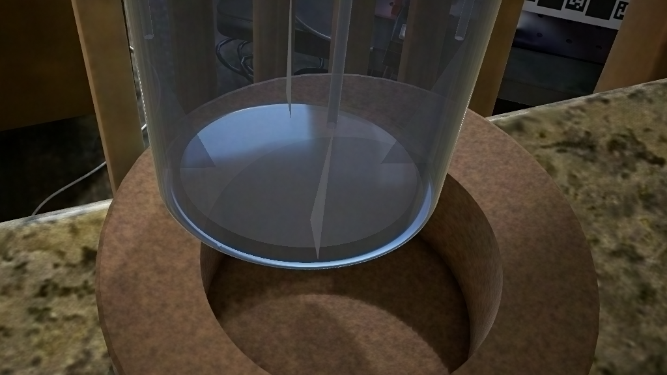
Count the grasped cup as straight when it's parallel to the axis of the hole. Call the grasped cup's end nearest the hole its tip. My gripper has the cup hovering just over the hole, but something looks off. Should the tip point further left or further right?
Further left.
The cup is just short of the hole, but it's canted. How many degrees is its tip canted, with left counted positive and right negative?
-3°
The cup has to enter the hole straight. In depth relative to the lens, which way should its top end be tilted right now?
Toward the lens
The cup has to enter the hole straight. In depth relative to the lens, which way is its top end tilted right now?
Away from the lens
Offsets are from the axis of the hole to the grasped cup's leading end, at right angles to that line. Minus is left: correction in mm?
17 mm
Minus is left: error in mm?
-17 mm
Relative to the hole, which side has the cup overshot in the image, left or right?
Left
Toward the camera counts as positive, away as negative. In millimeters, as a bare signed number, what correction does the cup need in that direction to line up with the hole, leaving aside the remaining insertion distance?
11
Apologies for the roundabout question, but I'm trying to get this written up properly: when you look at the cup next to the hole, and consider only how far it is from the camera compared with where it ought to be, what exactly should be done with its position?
Move it closer to the camera
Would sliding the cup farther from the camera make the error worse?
Yes
